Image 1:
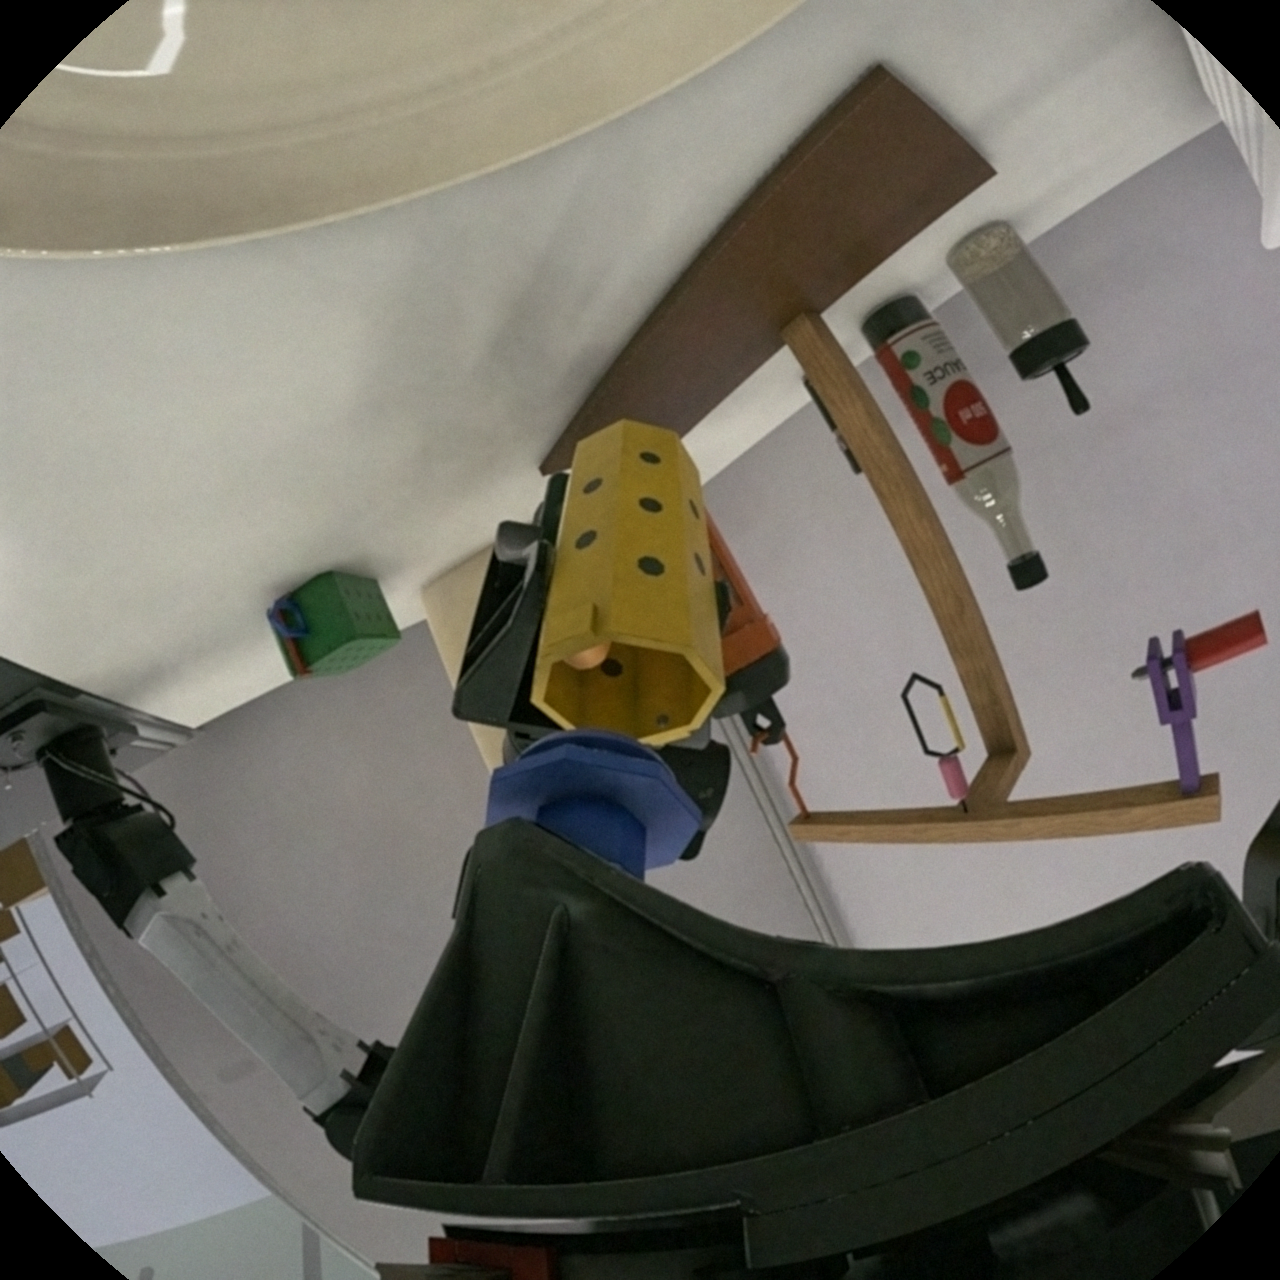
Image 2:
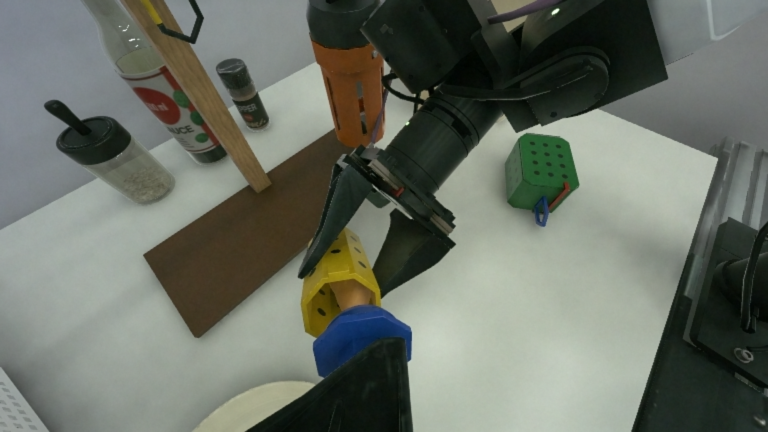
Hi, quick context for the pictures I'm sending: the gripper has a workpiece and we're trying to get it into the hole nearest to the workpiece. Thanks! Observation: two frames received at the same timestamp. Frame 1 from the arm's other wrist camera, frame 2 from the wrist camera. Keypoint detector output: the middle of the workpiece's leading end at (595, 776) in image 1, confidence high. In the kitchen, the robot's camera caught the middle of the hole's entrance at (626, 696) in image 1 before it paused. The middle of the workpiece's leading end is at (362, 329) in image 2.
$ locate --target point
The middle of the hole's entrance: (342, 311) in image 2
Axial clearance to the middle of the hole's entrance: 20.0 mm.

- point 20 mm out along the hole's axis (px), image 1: (624, 767)
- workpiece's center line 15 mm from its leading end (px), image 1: (588, 828)
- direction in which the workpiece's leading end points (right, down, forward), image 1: [0.04, -0.63, 0.78]
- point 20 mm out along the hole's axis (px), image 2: (345, 333)
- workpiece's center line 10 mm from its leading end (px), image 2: (363, 345)
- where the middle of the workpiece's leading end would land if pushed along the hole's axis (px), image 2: (357, 307)
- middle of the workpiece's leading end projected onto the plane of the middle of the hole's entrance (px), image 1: (599, 706)
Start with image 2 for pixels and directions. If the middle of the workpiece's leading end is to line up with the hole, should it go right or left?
left
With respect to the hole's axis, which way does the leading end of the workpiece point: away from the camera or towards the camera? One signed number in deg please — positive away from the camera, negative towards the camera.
-10
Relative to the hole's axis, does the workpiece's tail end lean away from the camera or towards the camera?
away
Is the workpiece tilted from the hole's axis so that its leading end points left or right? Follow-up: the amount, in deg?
right, 4°
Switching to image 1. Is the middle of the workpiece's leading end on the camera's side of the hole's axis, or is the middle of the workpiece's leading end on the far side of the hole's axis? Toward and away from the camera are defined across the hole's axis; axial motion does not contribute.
far side
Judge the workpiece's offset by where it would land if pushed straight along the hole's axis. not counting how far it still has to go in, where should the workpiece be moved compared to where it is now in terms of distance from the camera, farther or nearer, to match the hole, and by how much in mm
nearer, 5.4 mm
